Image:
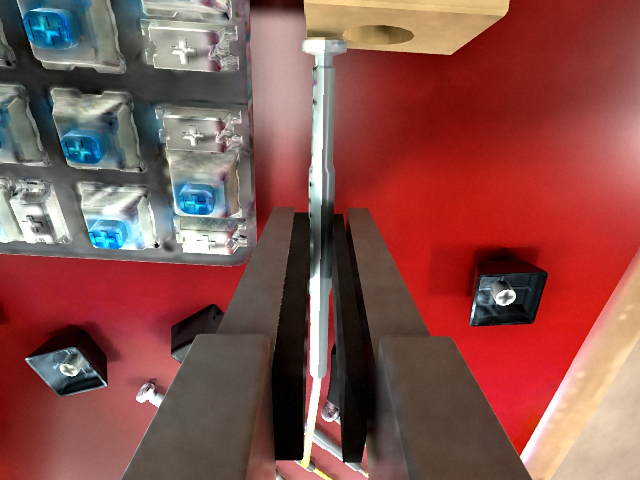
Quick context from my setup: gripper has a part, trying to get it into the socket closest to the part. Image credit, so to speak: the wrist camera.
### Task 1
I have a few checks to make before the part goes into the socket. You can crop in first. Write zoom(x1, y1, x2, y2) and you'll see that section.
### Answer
zoom(160, 0, 500, 340)
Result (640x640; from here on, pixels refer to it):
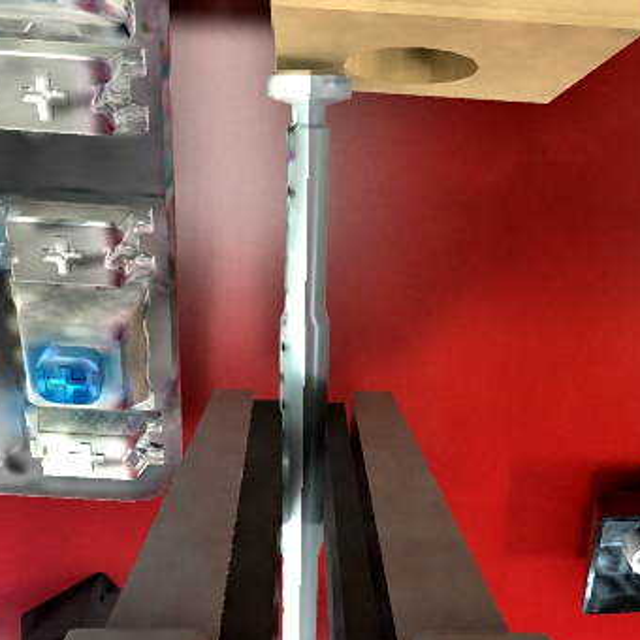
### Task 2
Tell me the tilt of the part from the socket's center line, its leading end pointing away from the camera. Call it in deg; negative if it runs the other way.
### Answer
-12
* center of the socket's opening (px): (410,67)
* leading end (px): (309,70)
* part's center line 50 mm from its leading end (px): (293,580)
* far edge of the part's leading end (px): (311,71)
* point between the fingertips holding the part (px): (301,453)
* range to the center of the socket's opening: 7.4 cm
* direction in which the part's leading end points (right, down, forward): [0.03, -0.91, -0.40]
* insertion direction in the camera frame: [0.06, -0.98, -0.20]
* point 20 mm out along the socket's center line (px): (391,311)
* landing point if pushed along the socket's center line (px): (310,61)
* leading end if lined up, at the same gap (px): (410,75)
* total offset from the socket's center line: 8.4 mm
